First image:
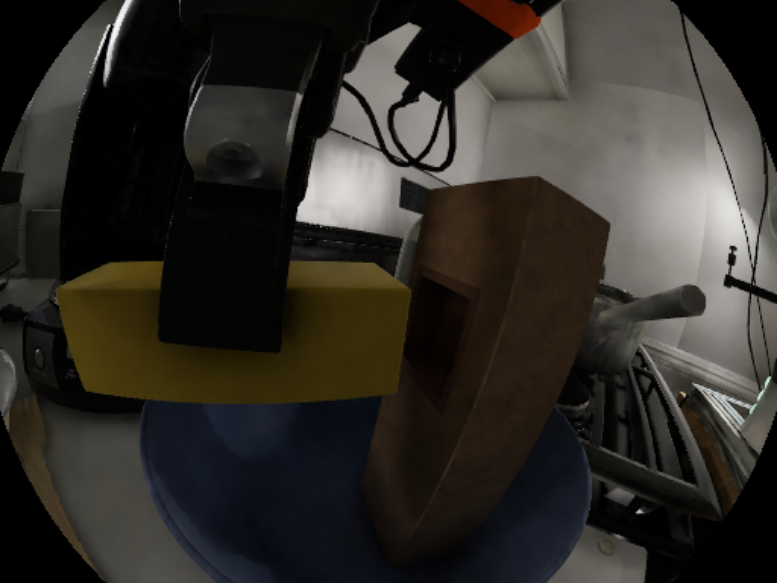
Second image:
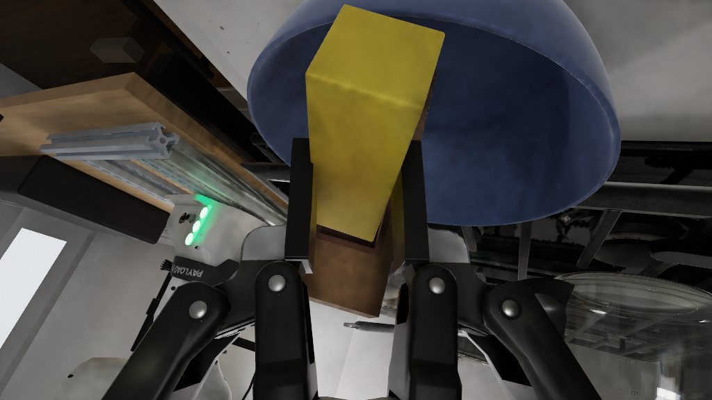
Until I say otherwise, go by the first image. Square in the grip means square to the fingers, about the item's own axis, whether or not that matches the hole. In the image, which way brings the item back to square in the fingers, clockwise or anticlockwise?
anticlockwise

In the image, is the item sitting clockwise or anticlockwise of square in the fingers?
clockwise

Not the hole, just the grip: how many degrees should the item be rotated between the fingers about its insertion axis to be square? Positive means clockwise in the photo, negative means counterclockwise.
-17.9°

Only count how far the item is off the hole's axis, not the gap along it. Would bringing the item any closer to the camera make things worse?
Yes

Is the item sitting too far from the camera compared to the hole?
No

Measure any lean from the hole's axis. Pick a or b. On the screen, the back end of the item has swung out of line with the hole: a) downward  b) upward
a

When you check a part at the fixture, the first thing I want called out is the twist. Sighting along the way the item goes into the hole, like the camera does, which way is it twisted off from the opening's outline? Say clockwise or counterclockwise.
clockwise

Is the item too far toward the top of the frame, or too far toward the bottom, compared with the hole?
Too far toward the top

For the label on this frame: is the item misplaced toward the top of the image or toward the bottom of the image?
Top

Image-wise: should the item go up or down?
Down
